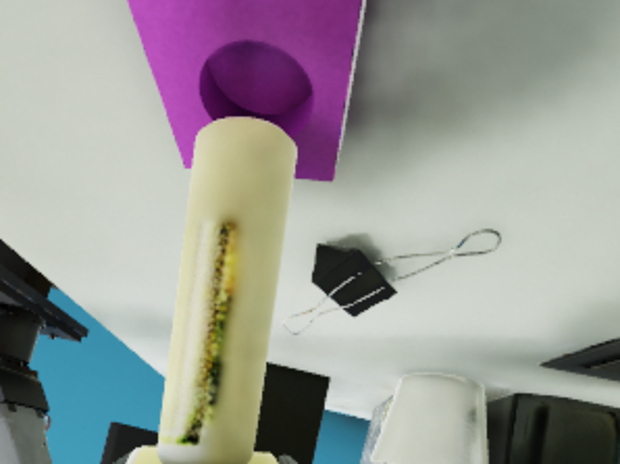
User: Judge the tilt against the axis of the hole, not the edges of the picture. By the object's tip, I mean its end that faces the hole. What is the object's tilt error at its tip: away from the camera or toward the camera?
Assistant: The tip is off by 12.5° toward the camera.

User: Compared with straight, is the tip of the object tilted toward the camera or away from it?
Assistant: The tip is tilted 12.5° toward the camera.

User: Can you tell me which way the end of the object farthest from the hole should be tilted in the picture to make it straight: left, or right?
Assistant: Left

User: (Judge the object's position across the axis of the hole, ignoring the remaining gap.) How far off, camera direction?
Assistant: 3 mm too far from the camera.

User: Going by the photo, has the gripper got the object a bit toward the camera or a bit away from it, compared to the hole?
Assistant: A bit away from the camera, 3 mm.

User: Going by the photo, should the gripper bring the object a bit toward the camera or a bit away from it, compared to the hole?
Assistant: A bit toward the camera, 3 mm.
